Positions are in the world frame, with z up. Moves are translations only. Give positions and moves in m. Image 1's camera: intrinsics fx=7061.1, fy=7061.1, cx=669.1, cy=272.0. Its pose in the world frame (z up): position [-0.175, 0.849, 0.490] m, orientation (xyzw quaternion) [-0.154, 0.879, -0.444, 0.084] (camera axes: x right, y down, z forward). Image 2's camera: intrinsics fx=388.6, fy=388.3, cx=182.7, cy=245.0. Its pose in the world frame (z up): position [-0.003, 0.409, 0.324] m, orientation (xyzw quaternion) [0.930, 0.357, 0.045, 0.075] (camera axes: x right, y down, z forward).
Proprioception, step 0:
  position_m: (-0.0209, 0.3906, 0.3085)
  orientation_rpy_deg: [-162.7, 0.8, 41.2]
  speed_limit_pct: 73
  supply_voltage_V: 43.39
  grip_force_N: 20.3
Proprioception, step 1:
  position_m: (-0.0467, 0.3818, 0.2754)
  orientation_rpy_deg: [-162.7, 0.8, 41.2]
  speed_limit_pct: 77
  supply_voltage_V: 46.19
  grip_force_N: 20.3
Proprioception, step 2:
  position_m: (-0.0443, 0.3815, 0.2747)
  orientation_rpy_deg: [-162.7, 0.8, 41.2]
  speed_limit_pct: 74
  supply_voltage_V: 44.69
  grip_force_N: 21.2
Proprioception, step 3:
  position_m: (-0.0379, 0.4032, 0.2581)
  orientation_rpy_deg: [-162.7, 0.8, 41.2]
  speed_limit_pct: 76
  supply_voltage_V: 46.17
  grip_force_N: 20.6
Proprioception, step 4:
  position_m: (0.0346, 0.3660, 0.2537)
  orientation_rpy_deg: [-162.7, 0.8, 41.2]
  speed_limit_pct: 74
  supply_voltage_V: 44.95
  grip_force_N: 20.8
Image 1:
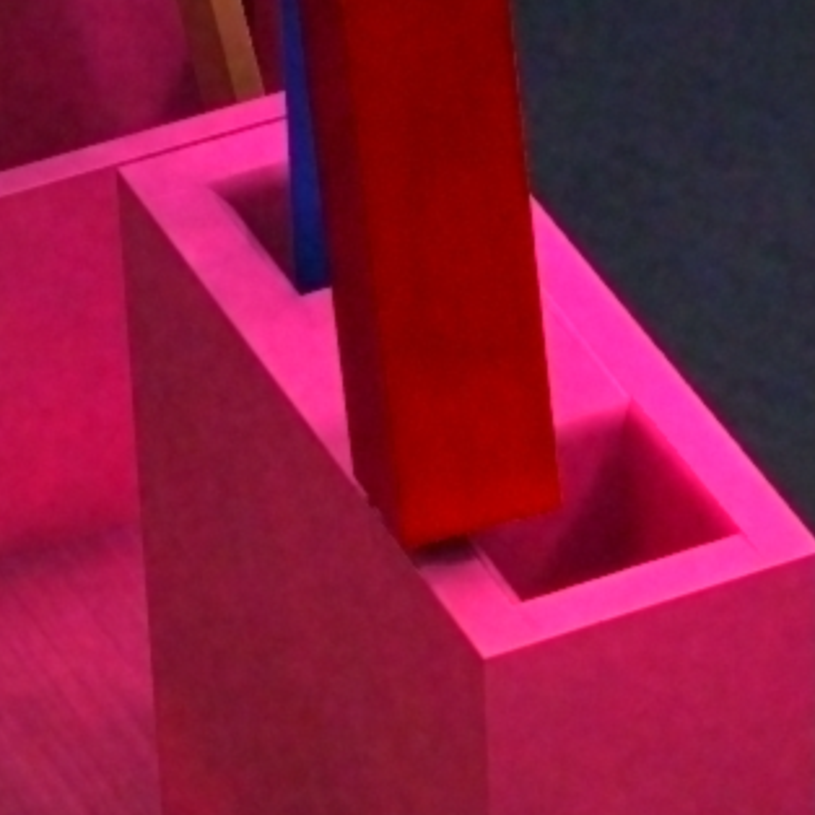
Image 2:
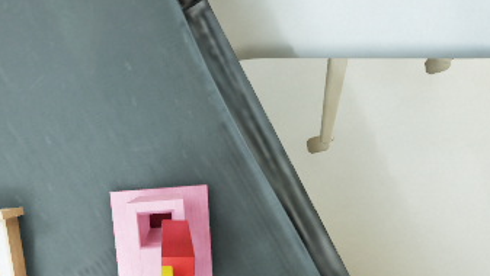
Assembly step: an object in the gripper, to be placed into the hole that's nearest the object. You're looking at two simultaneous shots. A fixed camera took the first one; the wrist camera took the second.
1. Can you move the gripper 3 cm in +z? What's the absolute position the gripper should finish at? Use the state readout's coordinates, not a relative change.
(0.0346, 0.3660, 0.2837)

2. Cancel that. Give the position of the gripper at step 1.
(-0.0467, 0.3818, 0.2754)

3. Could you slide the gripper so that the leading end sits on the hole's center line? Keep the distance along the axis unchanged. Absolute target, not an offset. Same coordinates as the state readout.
(0.0260, 0.3596, 0.2537)
